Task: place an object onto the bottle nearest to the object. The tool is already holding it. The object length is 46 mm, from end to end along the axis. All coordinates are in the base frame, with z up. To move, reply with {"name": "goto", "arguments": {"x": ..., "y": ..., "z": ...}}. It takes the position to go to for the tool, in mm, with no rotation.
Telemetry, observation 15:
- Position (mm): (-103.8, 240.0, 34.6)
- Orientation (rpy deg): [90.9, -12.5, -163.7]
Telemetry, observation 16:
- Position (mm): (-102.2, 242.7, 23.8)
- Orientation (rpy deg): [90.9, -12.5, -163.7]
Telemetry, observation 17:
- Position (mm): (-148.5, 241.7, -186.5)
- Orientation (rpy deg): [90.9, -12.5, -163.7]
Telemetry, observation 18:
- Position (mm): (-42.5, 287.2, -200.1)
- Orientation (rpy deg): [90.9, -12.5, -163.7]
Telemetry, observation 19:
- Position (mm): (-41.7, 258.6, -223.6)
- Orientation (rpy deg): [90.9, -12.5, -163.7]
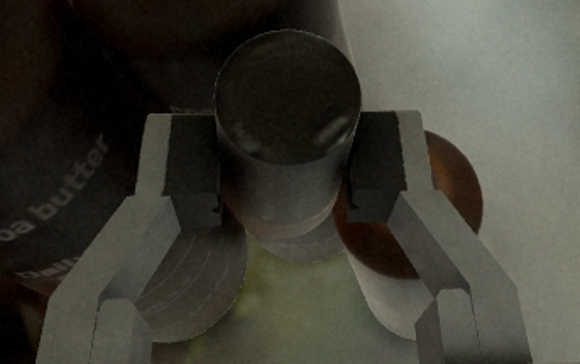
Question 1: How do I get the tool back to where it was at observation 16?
{"name": "goto", "arguments": {"x": -102.2, "y": 242.7, "z": 23.8}}
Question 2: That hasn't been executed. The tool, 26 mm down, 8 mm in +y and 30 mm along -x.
{"name": "goto", "arguments": {"x": -71.7, "y": 266.6, "z": -249.6}}
